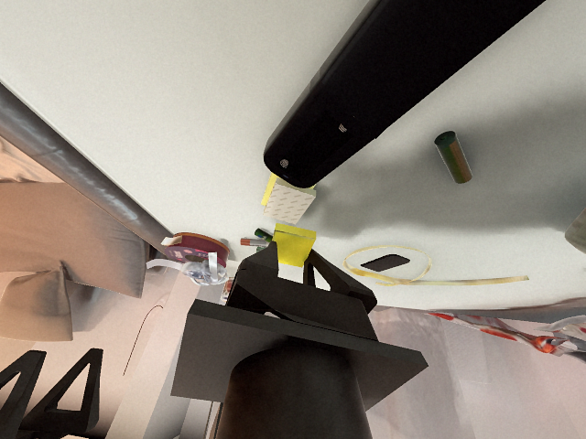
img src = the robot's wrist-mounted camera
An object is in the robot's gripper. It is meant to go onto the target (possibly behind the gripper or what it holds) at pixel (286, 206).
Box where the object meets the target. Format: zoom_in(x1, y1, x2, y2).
zoom_in(240, 150, 370, 280)
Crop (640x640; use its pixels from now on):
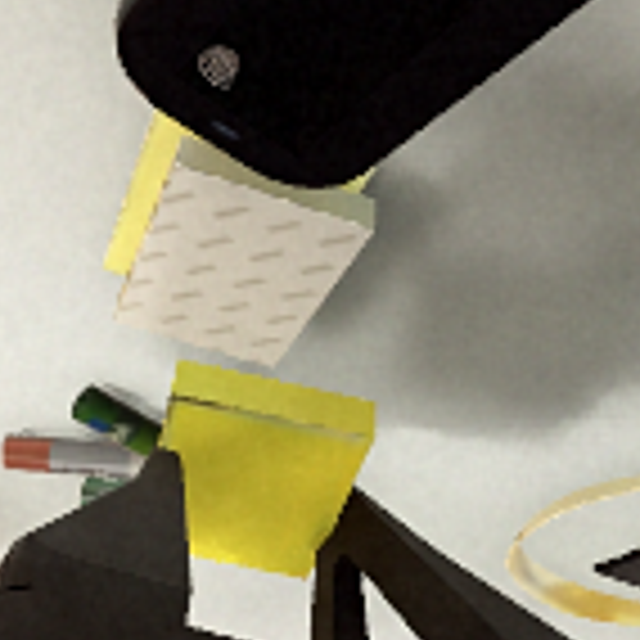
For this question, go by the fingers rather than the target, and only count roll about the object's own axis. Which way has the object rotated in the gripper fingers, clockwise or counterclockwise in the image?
Counterclockwise
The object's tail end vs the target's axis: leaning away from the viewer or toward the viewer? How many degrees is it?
Toward, 11°
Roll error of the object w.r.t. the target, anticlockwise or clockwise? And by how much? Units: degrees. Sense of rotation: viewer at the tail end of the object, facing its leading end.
Anticlockwise, 9°
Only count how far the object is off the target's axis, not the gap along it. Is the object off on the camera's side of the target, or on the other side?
the other side
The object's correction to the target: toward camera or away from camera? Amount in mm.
Toward camera, 21 mm.
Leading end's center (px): [250, 461]
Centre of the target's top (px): [231, 280]
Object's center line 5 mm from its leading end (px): [248, 481]
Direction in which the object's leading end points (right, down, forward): [0.10, -0.69, 0.71]
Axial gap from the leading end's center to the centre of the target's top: 27 mm
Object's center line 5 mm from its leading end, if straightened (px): [247, 484]
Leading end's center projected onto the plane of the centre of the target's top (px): [265, 347]
